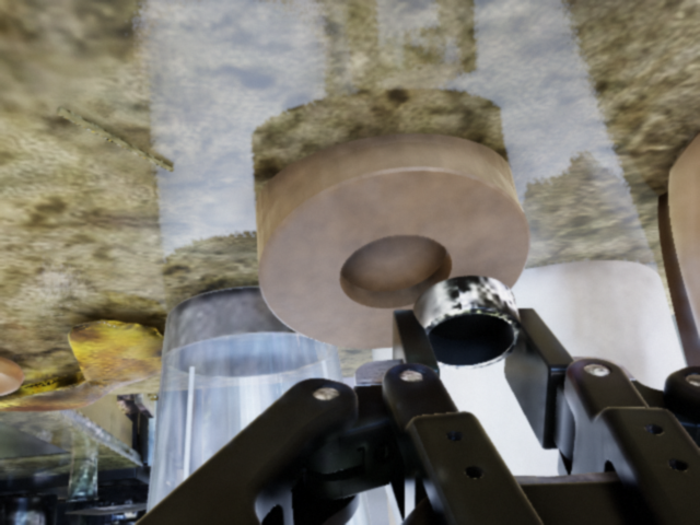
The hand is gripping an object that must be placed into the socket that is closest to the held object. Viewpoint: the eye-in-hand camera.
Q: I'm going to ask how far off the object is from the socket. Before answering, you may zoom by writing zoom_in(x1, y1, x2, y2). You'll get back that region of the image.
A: zoom_in(280, 50, 700, 470)
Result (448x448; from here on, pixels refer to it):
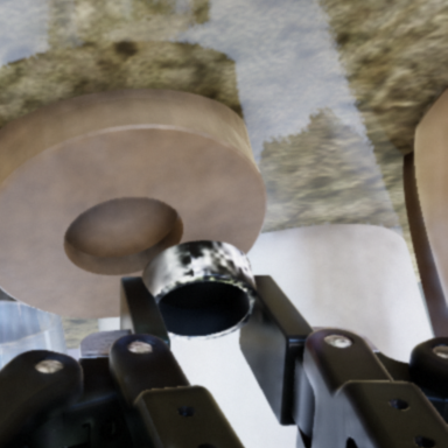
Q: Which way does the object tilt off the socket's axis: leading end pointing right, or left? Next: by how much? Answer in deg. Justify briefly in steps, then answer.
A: Leading end at (195,275)
10 mm back along its center line: (201,306)
If it were straight, that would be at (204,306)
The difference has a component of 3.5 px left
At about 4.06 px/mm, that's 3.5 / 4.06 = 0.9 mm
Its tail end leans asin(0.9 / 10) = 5° that way, so its leading end points right
Answer: Right, 5°
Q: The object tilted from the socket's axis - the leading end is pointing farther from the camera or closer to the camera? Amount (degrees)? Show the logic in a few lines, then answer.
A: If it were straight, the object would be seen about 56° from end-on
It's seen about 53° from end-on
Its tail end leans 56 - 53 = 3° closer to the camera, so its leading end points farther from the camera
Answer: Farther, 3°
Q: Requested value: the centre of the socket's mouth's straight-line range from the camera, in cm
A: 18.0 cm
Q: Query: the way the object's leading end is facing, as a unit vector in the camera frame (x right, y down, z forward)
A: [-0.02, -0.74, 0.67]
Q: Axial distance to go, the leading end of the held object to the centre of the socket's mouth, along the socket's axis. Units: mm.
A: 15.7 mm
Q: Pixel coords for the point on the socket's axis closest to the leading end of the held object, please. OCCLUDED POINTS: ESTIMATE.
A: (133,284)
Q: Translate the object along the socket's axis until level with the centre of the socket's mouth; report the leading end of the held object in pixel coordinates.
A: (182,229)
